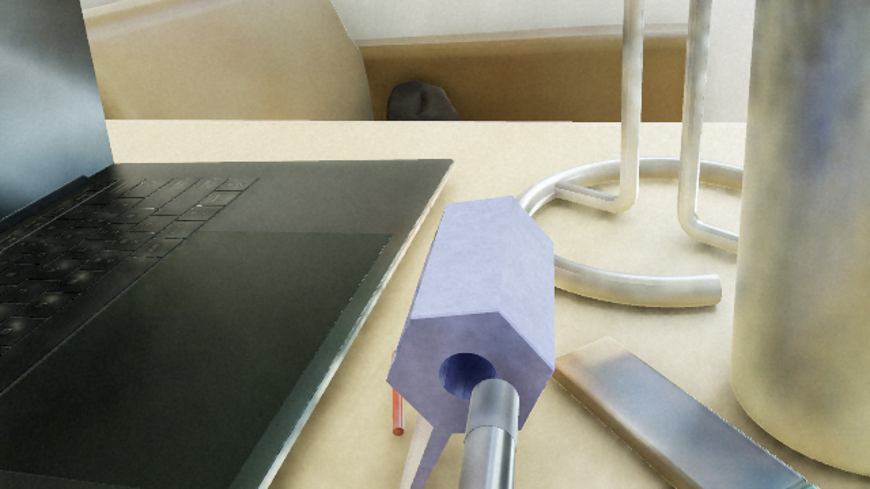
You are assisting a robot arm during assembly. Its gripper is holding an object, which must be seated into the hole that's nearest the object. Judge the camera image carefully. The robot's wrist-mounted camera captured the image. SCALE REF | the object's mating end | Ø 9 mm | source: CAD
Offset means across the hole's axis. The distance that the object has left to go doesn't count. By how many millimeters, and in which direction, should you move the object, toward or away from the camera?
2.1 mm away from the camera
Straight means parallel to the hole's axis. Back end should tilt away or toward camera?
away
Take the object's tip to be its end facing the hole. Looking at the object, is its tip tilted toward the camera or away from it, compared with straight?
away
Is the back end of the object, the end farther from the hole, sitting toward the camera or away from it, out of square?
Toward the camera
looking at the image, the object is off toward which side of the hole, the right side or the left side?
the right side
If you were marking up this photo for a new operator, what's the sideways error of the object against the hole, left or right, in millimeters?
Right, 5.9 mm
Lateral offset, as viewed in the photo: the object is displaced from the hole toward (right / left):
Right
